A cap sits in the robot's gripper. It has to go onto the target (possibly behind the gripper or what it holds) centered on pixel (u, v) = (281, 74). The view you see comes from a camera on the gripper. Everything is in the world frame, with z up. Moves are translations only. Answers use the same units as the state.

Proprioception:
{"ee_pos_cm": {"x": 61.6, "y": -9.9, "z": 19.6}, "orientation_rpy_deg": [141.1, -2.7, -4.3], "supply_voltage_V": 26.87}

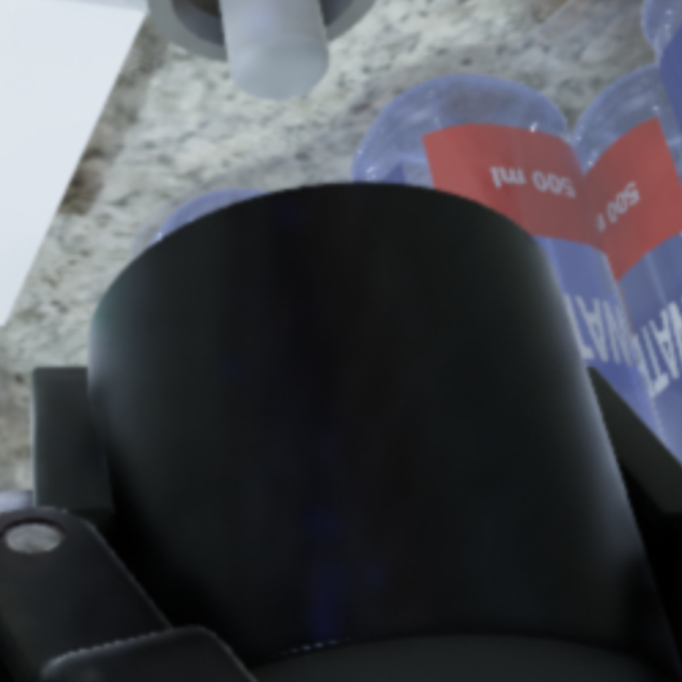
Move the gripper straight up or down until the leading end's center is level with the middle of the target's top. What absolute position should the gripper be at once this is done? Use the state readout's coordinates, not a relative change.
{"x": 61.6, "y": -9.9, "z": 16.3}
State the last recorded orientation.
[141.1, -2.7, -4.3]
